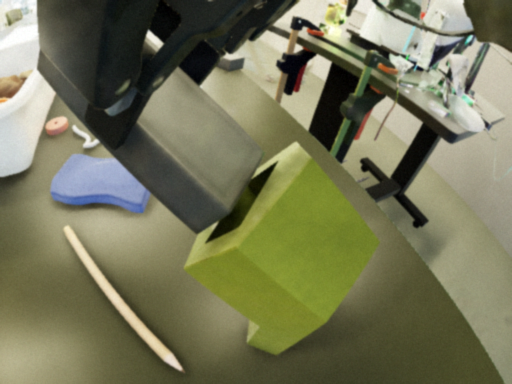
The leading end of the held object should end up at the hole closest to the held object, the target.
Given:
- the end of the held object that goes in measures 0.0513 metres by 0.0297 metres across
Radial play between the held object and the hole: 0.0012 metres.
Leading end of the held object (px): [234, 192]
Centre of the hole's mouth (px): [243, 200]
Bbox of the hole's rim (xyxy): [203, 159, 279, 245]
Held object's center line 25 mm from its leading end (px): [198, 158]
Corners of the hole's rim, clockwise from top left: [245, 183], [279, 159], [239, 226], [203, 245]
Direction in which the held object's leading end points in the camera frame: [0.69, 0.68, 0.25]
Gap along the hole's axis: 6.7 mm
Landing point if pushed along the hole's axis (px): [243, 201]
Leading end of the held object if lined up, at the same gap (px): [234, 191]
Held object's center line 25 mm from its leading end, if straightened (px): [198, 157]
